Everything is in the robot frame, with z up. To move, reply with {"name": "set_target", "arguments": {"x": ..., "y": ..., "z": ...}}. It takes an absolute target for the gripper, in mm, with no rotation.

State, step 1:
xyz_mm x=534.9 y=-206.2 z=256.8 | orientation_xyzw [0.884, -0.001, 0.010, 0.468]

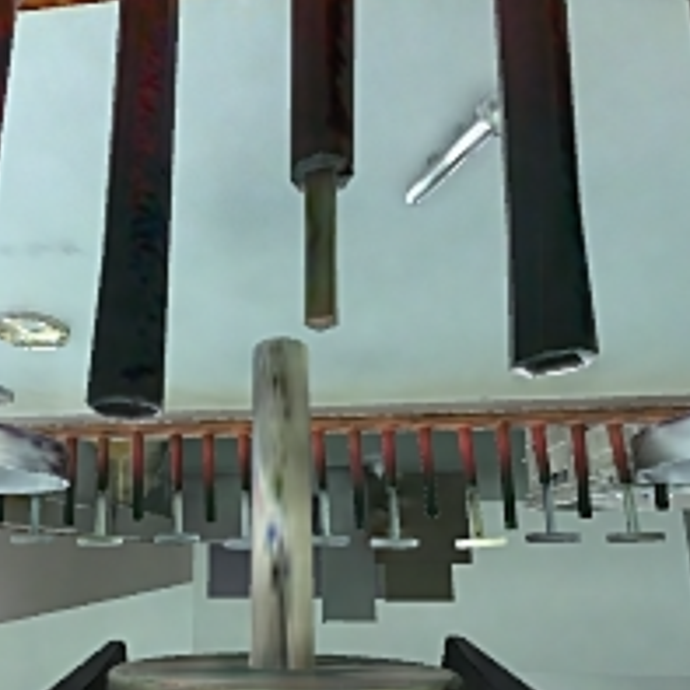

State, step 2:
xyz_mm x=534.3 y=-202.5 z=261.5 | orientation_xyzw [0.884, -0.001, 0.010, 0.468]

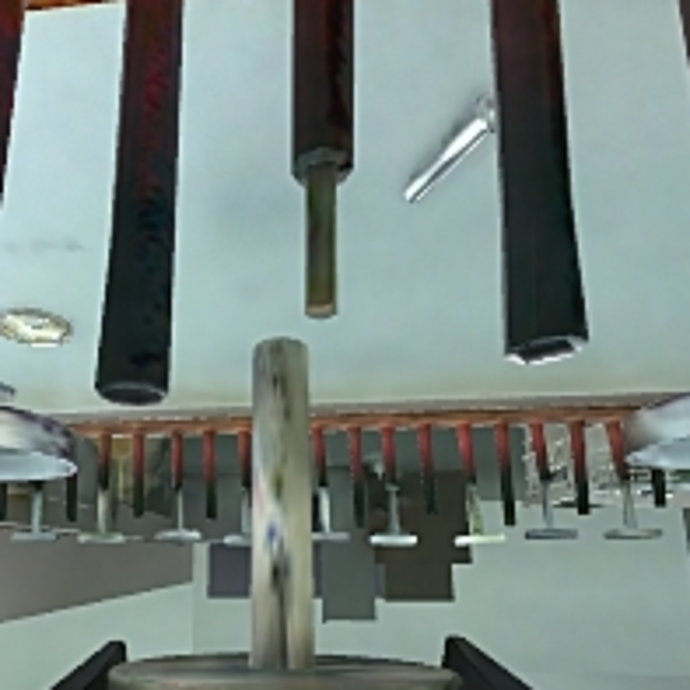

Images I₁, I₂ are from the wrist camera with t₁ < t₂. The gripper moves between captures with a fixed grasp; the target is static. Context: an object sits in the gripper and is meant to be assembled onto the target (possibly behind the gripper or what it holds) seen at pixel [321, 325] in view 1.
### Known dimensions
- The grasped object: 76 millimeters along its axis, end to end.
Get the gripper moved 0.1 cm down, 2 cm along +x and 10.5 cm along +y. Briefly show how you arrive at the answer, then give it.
Now at x=534.3 y=-202.5 z=261.5
Move by x=20.0 y=105.0 z=-1.0
x: 534.3 + 20.0 = 554.3
y: -202.5 + 105.0 = -97.5
z: 261.5 - 1.0 = 260.5
=> {"name": "set_target", "arguments": {"x": 554.3, "y": -97.5, "z": 260.5}}
